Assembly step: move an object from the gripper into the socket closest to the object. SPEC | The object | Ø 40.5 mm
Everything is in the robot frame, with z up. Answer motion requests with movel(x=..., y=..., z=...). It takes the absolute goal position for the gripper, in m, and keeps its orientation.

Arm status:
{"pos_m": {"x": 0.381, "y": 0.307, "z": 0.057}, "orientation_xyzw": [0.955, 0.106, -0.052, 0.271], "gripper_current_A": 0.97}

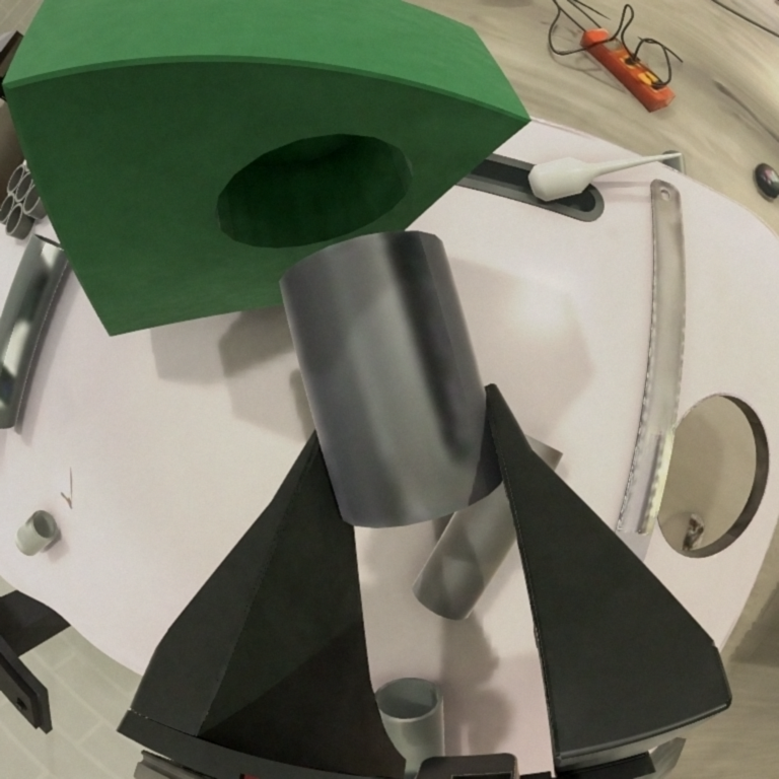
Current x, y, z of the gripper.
{"x": 0.381, "y": 0.307, "z": 0.057}
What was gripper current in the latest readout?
0.97 A
